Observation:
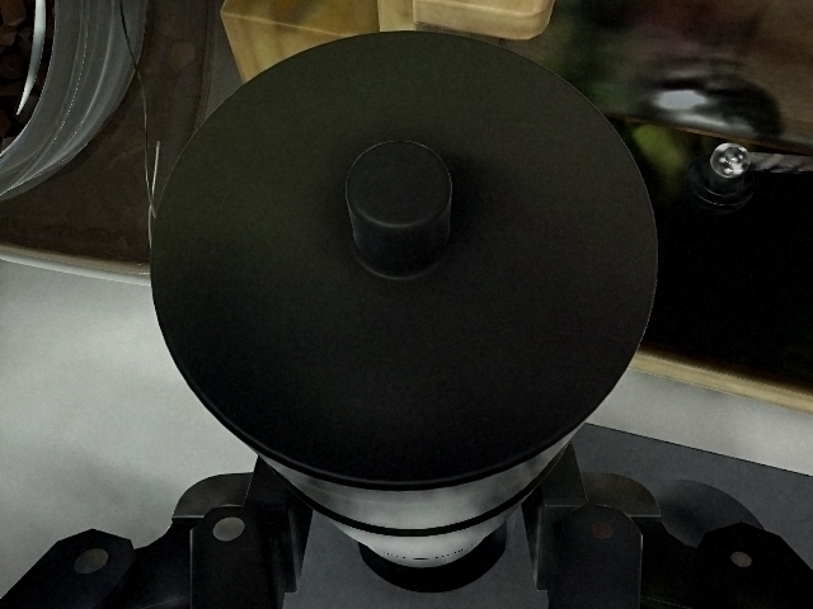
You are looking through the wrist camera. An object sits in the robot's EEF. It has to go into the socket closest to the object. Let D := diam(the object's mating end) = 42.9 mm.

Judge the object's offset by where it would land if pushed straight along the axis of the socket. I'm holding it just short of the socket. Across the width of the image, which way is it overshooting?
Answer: To the left.
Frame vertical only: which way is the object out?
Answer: Toward the top
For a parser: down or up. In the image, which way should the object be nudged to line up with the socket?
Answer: down
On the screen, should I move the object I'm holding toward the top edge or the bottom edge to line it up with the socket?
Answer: bottom
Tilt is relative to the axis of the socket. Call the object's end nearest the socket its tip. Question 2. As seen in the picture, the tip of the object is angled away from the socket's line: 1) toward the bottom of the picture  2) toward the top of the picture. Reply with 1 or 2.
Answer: 2
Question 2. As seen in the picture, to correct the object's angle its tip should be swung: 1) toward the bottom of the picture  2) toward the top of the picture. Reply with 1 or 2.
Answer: 1
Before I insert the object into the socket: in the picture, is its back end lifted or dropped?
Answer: Dropped
